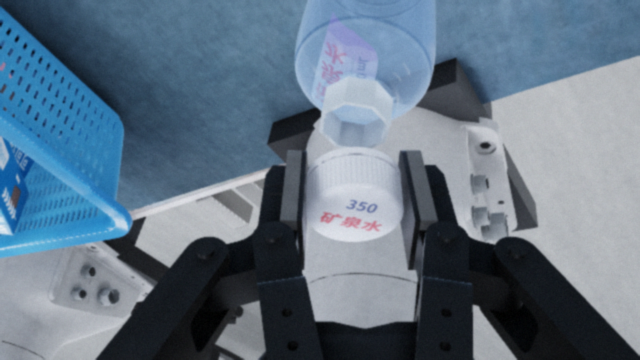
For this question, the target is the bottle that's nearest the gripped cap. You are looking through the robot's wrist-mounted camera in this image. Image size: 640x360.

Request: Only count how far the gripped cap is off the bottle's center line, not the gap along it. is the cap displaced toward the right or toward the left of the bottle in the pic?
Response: toward the right
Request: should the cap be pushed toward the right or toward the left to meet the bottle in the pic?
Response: toward the left
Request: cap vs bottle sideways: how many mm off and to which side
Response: 2 mm, right
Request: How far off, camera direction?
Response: 2 mm too far from the camera.
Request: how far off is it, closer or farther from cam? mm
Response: farther, 2 mm
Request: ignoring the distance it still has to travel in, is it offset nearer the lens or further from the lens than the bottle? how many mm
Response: further from the lens, 2 mm
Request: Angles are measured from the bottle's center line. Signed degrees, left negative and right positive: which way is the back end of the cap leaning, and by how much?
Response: +8°
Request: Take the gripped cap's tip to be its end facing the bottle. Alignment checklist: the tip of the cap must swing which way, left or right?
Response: right
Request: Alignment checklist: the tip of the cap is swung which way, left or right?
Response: left
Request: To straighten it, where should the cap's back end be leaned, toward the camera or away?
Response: It should be leaned away from the camera.
